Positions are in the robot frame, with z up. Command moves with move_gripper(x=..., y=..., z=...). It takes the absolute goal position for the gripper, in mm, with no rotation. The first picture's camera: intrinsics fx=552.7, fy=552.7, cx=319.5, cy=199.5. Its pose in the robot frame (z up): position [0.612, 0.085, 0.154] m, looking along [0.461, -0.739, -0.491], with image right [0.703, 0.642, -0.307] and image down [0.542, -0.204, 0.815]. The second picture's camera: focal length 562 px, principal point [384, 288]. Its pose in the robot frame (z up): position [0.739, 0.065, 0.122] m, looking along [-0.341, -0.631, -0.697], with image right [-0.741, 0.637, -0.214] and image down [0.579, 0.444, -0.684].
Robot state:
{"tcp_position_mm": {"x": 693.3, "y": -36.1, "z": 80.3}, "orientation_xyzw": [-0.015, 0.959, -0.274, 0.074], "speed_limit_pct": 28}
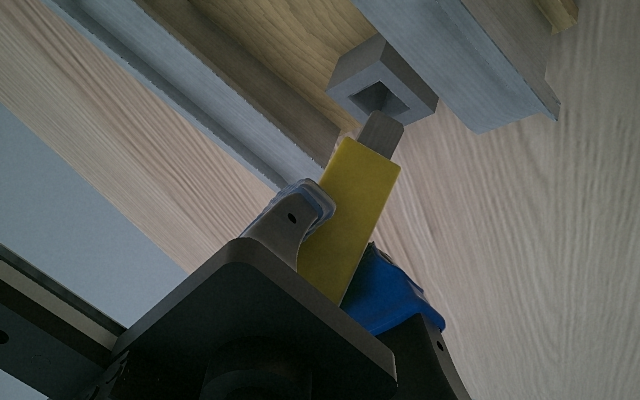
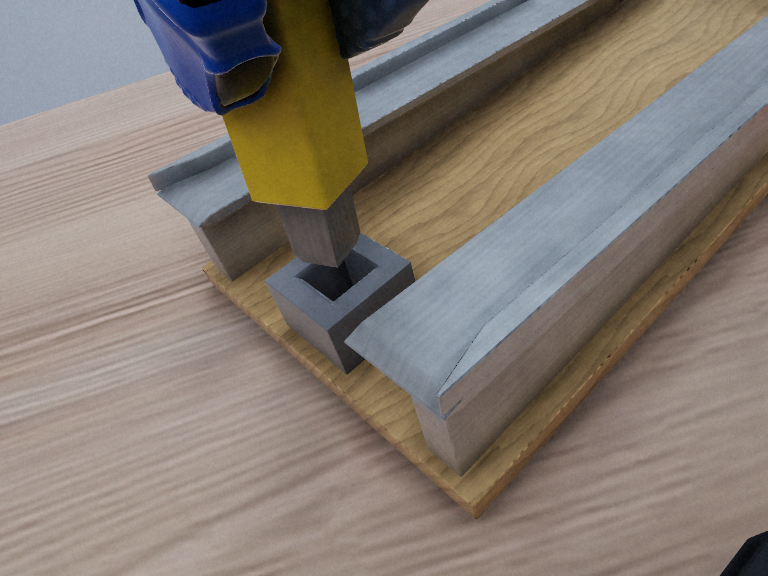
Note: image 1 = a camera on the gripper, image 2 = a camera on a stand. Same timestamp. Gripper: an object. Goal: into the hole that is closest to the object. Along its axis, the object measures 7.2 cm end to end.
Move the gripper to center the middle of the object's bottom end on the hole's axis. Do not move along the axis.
move_gripper(x=691.5, y=-41.1, z=80.3)
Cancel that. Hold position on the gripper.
move_gripper(x=693.3, y=-36.1, z=80.3)
